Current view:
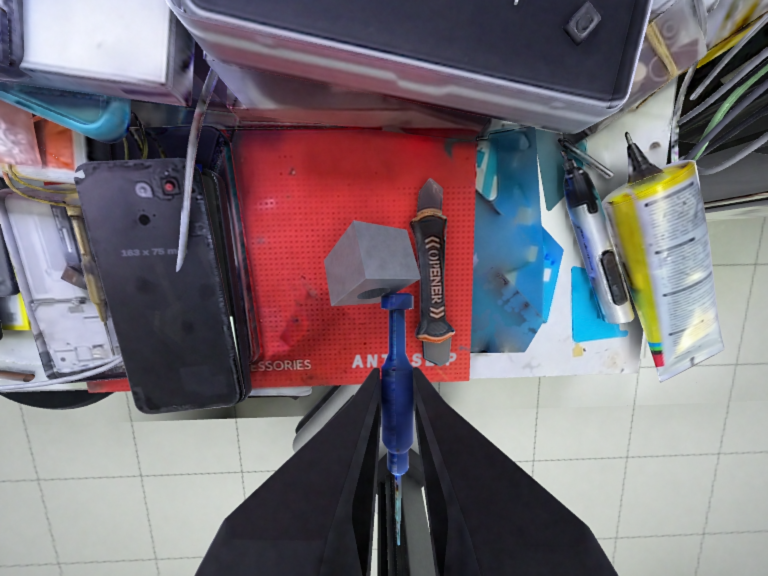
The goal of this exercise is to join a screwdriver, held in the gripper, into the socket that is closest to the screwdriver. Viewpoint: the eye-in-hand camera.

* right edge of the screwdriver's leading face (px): [413, 293]
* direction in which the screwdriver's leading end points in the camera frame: [0.00, -1.00, 0.09]
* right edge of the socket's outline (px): [390, 289]
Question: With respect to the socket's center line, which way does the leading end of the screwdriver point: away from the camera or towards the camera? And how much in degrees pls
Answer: towards, 11°
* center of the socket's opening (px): [373, 293]
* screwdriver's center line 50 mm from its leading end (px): [397, 395]
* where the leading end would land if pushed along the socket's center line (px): [395, 289]
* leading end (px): [396, 293]
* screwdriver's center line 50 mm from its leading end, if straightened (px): [423, 398]
